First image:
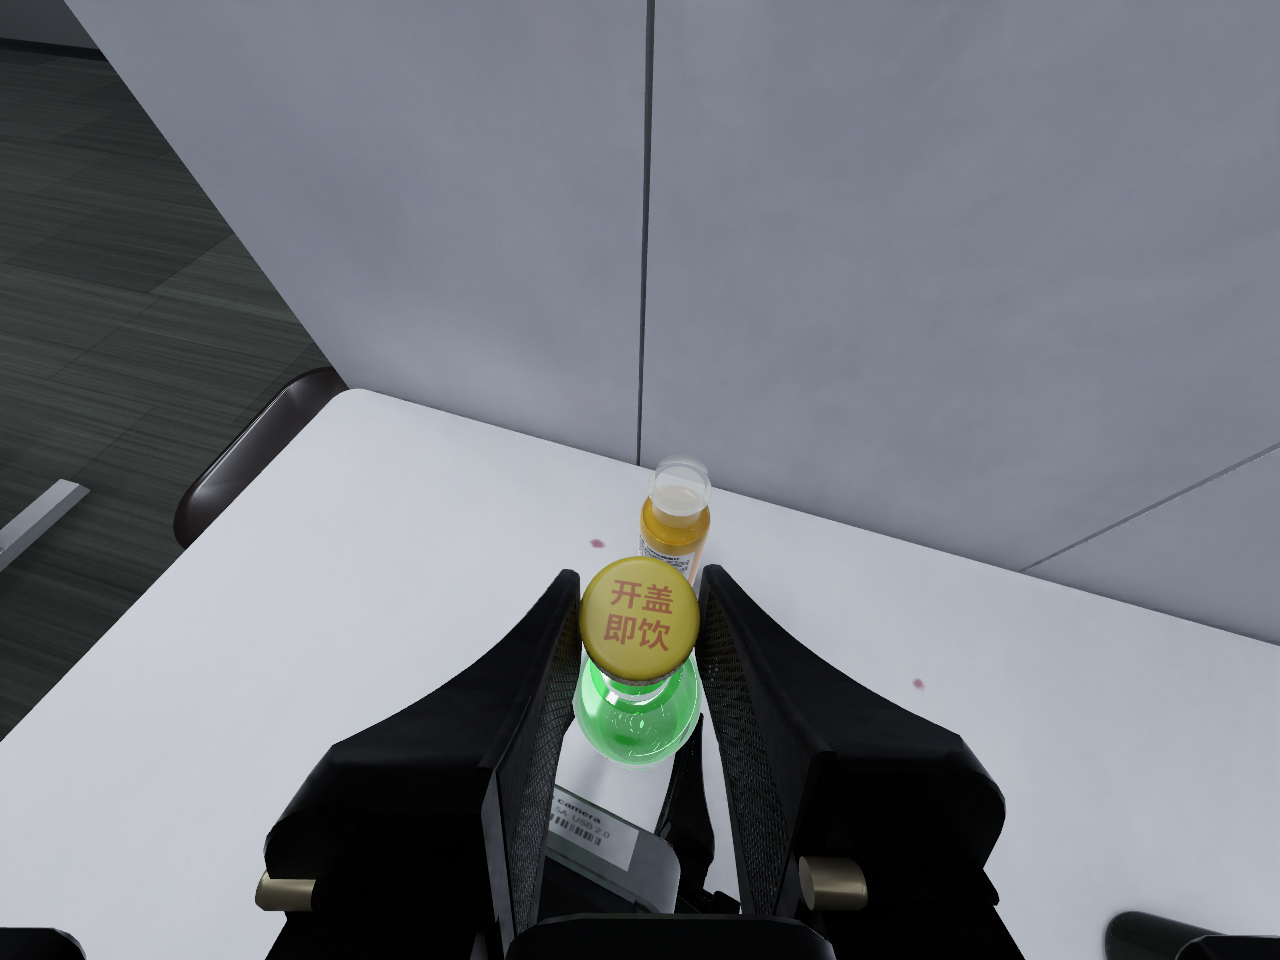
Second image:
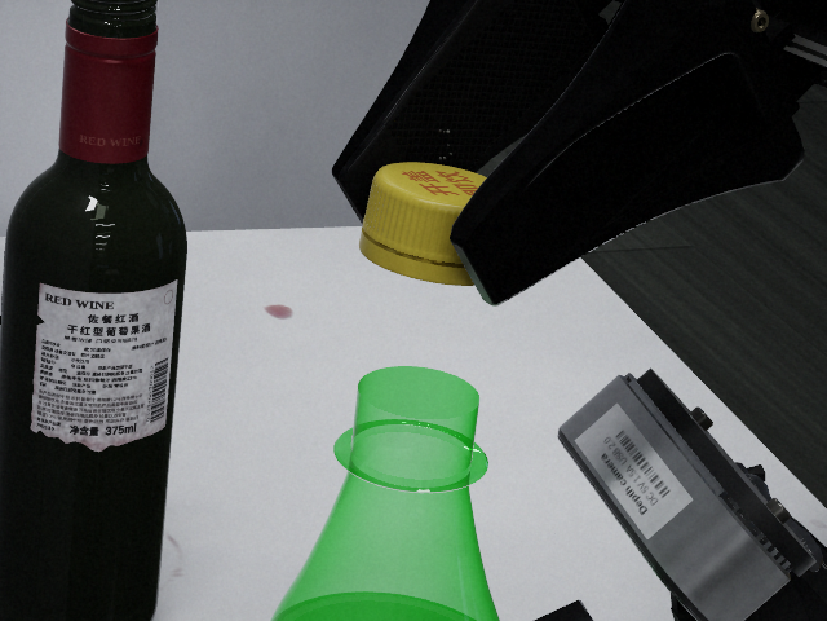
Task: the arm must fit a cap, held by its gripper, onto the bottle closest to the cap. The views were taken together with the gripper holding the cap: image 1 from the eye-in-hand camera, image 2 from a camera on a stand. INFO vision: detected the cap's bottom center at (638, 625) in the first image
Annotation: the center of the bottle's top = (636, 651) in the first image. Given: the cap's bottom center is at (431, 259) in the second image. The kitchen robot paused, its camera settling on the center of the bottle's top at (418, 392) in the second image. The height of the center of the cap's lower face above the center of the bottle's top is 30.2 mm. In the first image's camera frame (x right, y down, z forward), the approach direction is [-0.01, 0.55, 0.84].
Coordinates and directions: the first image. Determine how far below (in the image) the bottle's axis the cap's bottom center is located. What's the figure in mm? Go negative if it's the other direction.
-0.4
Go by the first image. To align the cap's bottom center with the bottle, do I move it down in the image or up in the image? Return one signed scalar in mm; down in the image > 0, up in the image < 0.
+0.4
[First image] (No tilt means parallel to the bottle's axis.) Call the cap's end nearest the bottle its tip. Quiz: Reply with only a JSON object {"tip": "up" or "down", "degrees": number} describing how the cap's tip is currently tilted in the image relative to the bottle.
{"tip": "up", "degrees": 6.2}
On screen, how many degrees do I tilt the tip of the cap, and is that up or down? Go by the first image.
6.2°, down
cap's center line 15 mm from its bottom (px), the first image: (639, 614)
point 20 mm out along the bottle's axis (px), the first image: (636, 636)
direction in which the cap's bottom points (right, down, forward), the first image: [-0.02, 0.45, 0.89]
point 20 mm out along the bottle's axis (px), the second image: (429, 305)
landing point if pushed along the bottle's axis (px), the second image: (415, 391)
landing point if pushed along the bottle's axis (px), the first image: (638, 650)
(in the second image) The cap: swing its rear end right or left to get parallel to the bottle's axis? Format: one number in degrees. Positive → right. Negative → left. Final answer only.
-4.3
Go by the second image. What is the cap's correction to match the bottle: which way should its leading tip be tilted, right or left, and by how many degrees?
Right, 4.3 degrees
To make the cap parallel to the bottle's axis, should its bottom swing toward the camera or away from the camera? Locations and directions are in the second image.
away
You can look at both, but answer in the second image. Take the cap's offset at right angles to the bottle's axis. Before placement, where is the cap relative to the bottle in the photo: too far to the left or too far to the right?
It's too far to the left.
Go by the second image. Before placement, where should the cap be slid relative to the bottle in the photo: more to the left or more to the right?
It should be slid more to the right.
